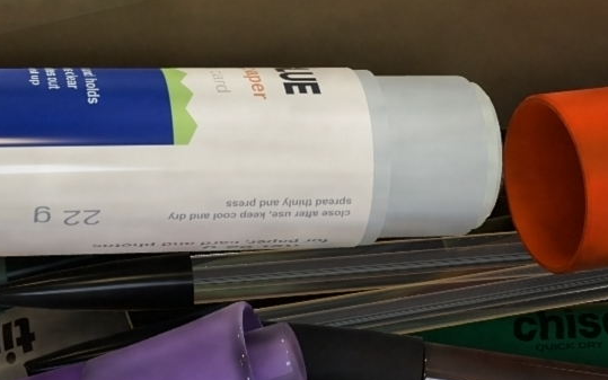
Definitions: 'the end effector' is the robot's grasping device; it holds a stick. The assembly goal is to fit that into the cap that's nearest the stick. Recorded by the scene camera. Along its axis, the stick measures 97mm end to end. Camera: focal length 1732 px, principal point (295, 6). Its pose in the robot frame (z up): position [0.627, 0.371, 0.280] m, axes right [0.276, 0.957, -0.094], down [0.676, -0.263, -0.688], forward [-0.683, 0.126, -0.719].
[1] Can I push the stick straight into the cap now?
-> No. Tilt the stick's rear end 6° toward the bottom of the picture and 4° nearer to the camera, pivoting on its leading end. Move the stick 5.5 mm toward the bottom of the picture and 1.4 mm nearer to the camera. Then guide it straight in.

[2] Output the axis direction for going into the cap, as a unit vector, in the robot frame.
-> [-0.02, 0.96, -0.28]

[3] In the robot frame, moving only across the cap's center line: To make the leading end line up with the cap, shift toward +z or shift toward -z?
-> -z

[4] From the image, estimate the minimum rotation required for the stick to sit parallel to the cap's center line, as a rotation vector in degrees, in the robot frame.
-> [1, 2, 7]

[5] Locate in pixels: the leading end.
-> (477, 155)

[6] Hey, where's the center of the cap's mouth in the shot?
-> (543, 184)

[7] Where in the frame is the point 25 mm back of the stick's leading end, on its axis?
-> (316, 155)

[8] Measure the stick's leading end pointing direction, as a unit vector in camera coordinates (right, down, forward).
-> [0.96, 0.02, 0.26]

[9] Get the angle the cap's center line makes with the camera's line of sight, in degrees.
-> 63°

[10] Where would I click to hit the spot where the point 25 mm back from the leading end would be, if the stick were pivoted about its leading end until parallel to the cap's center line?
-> (320, 172)

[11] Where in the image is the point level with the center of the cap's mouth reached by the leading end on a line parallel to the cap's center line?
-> (534, 148)
